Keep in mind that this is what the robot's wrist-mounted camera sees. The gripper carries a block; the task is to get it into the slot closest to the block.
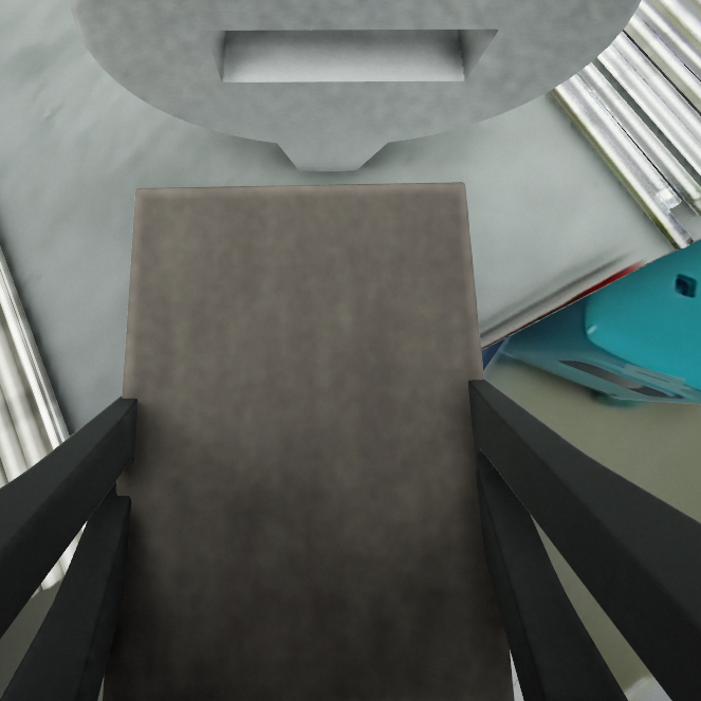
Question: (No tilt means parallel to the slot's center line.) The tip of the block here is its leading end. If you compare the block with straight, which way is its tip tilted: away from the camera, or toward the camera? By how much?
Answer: Toward the camera, 6 degrees
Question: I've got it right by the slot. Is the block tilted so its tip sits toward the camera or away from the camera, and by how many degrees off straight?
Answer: Tip toward the camera, 6°
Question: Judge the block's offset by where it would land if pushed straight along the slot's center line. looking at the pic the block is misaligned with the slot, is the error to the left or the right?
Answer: to the left
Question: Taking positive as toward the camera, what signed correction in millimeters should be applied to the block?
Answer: -2.6 mm
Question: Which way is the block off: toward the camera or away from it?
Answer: Toward the camera, 2.6 mm.
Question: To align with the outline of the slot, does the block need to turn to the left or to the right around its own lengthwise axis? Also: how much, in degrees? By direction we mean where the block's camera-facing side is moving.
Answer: right, 1°
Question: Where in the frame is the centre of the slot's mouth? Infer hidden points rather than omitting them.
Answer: [347, 58]
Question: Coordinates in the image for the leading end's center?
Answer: [300, 194]
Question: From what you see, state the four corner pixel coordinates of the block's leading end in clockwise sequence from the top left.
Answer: [134, 187], [466, 181], [435, 199], [168, 204]
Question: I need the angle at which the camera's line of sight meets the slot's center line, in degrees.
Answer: 59°
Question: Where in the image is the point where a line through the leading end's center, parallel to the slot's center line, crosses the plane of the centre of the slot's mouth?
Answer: [299, 54]
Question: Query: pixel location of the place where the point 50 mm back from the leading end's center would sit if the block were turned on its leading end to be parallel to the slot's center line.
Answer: [302, 437]
